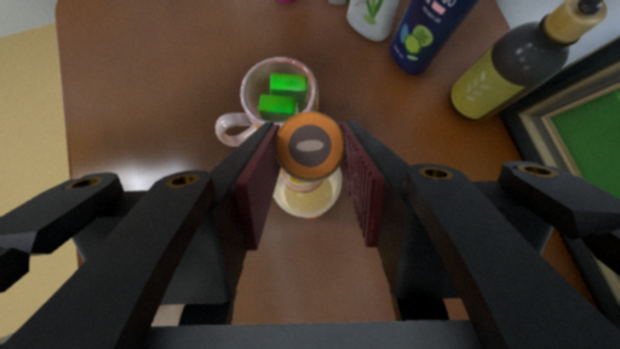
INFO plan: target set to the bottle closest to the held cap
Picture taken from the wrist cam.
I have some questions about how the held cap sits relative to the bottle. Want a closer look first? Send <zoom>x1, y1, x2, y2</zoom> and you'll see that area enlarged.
<zoom>240, 90, 370, 220</zoom>
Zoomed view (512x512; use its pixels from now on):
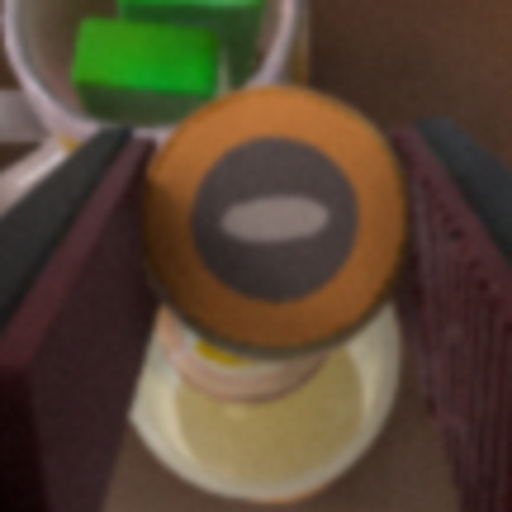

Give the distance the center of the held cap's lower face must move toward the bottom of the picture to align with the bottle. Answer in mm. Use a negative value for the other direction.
-2.7

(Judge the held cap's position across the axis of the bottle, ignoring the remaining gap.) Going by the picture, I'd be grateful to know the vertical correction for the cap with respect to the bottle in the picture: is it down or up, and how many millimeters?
Up, 2.7 mm

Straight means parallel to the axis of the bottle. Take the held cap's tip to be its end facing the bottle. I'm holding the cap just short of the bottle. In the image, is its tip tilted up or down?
Up

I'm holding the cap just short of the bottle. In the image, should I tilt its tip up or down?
Down

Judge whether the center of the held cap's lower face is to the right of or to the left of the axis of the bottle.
Right

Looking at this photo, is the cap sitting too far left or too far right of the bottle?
It's sitting too far right.

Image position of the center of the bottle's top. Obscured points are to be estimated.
x=245, y=306

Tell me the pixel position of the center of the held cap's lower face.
x=276, y=238

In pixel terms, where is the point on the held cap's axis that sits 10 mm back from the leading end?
x=275, y=225

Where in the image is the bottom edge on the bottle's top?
x=245, y=397

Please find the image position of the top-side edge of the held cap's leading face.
x=276, y=114

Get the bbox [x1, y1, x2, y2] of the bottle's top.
[156, 220, 336, 396]

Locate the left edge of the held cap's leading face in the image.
x=150, y=239

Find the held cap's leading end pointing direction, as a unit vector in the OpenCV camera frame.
[0.01, 0.06, 1.00]

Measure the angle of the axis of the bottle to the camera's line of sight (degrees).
13 degrees

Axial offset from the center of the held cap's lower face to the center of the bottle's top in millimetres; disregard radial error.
Can't tell exactly when looking along the axis: about 42 to 60 mm. A side view would help.

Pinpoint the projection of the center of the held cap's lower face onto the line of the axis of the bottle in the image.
x=223, y=219

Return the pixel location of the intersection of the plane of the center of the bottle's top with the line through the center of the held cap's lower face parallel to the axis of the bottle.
x=282, y=320

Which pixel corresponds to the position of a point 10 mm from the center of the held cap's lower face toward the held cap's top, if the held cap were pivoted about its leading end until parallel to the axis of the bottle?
x=274, y=214
